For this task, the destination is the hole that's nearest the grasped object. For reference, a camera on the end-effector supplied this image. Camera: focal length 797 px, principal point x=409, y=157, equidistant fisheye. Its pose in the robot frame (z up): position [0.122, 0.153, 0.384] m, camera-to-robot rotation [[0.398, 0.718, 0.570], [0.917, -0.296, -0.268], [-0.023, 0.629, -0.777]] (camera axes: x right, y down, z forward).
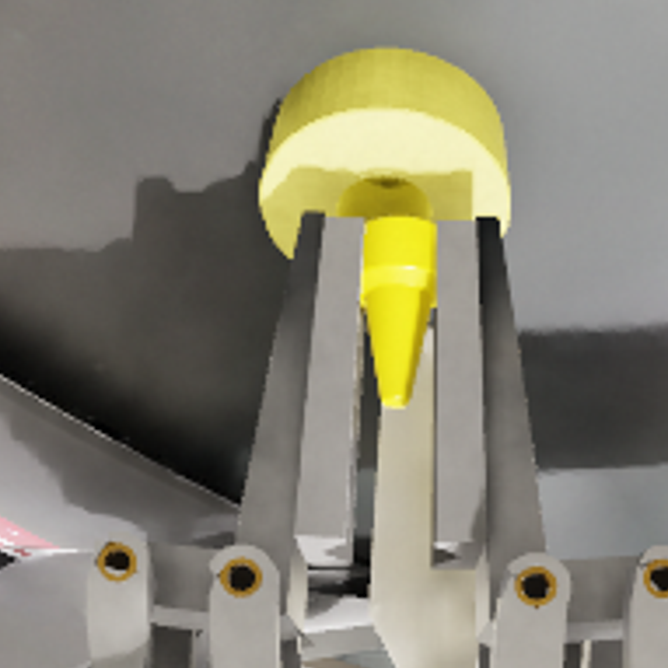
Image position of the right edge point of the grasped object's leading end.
x=450, y=242
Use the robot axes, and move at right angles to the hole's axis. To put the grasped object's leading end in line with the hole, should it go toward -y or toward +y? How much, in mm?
6.9 mm -y
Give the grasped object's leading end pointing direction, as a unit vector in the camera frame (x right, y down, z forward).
[0.02, -0.80, 0.60]
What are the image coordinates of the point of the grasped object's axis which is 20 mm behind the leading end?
x=397, y=333
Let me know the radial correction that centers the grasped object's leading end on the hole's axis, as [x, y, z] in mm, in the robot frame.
[5.6, -6.9, 0.0]
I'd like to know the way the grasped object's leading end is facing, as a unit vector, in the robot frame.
[-0.23, 0.09, -0.97]
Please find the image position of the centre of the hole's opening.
x=384, y=212
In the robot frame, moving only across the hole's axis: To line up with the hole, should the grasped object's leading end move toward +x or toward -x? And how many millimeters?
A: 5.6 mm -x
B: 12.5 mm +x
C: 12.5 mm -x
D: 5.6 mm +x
D
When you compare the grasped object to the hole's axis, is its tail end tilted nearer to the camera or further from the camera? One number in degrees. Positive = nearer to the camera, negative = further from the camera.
-14
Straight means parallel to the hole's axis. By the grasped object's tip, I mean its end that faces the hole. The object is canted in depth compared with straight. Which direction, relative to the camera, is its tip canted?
Toward the camera
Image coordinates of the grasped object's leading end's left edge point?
x=349, y=238
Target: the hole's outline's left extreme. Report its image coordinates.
x=336, y=209
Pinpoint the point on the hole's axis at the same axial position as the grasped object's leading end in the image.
x=380, y=267
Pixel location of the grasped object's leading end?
x=400, y=241
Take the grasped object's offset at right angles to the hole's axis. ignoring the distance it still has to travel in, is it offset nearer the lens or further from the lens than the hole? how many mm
nearer the lens, 8.1 mm
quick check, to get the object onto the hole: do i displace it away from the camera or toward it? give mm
away from the camera, 8.1 mm
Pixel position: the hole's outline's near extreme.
x=385, y=176
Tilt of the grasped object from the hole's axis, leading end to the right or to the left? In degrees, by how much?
1° left
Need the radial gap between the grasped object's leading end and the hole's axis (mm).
8.9
